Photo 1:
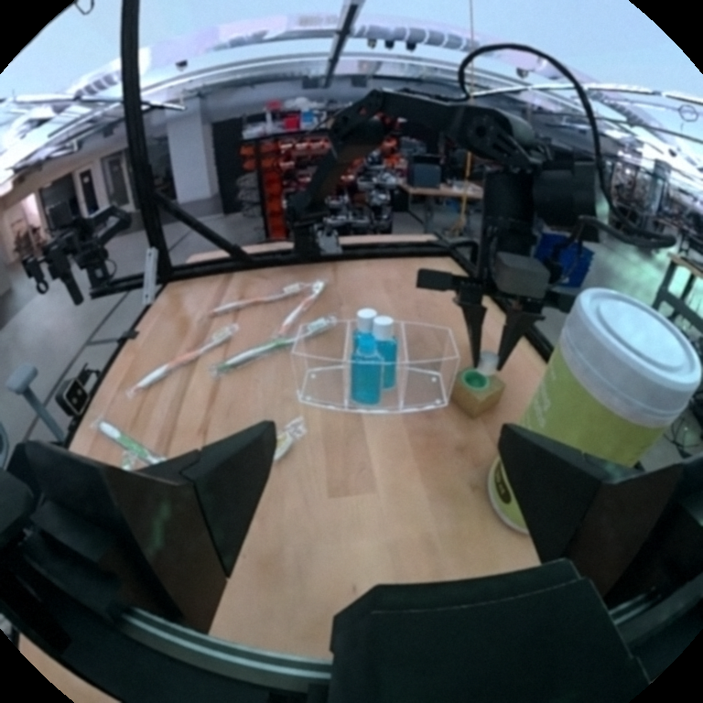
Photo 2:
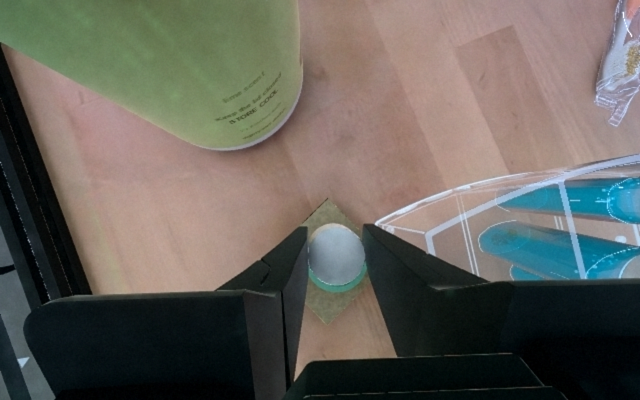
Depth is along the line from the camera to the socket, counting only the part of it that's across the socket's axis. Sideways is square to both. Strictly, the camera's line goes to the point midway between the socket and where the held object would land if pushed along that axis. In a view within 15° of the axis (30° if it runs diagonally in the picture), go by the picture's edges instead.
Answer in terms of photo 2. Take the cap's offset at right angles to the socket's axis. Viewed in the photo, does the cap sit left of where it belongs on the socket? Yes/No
Yes
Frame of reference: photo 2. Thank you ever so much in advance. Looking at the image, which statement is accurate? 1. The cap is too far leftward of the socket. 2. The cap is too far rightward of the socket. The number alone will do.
1
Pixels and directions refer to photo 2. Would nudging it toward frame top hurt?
Yes
